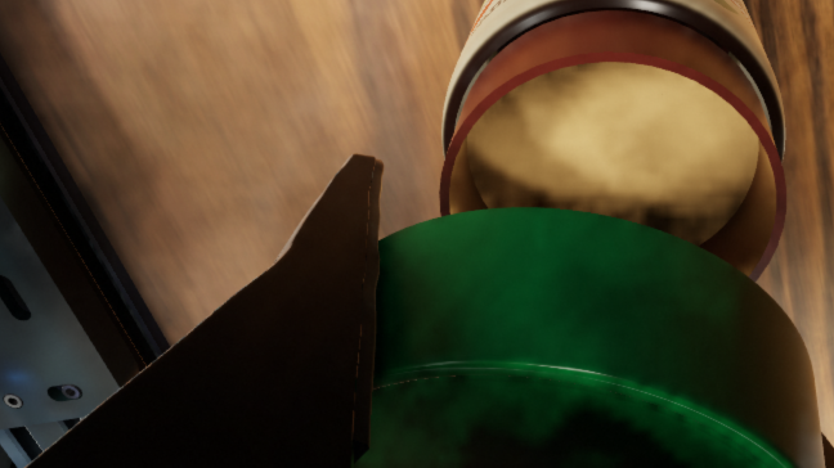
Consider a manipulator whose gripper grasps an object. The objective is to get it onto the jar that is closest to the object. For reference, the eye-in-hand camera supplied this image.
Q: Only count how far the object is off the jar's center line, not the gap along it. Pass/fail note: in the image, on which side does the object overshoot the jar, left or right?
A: Left
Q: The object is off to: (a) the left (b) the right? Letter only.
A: a
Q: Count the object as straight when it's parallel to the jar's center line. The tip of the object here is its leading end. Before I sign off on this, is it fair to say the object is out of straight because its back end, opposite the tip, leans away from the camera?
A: Yes
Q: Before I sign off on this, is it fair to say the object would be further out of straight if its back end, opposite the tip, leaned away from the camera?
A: Yes
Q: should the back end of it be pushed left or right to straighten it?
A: right
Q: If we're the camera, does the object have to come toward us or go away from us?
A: toward us
